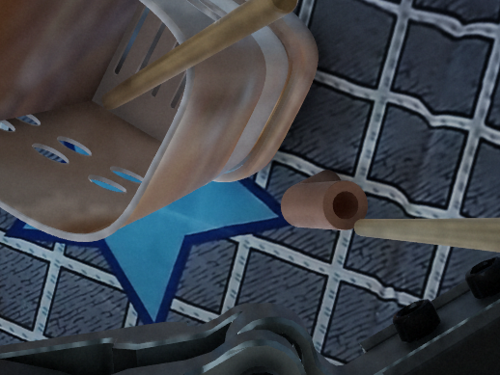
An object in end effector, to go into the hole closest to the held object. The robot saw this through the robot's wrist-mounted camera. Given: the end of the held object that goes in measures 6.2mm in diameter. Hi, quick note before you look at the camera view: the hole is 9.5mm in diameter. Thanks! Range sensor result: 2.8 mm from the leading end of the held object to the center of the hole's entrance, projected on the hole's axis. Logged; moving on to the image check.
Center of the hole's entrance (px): [345, 205]
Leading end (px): [361, 227]
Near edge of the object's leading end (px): [353, 227]
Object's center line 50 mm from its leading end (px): [409, 229]
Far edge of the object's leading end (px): [369, 227]
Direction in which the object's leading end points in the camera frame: [-0.29, 0.18, 0.94]
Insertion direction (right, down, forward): [-0.40, 0.17, 0.90]
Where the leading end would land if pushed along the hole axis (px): [358, 227]
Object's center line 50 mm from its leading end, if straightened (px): [427, 231]
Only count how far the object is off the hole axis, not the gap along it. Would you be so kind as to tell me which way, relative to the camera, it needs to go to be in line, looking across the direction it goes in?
Toward the camera
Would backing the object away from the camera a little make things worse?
Yes
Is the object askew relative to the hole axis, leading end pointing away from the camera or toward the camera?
Away
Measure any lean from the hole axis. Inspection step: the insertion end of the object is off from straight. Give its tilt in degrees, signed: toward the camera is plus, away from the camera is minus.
-6.6°
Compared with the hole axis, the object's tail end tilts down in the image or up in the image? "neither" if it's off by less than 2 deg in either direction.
neither
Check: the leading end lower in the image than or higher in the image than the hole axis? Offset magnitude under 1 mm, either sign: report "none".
Lower
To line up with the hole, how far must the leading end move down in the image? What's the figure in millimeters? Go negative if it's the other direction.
-7.4
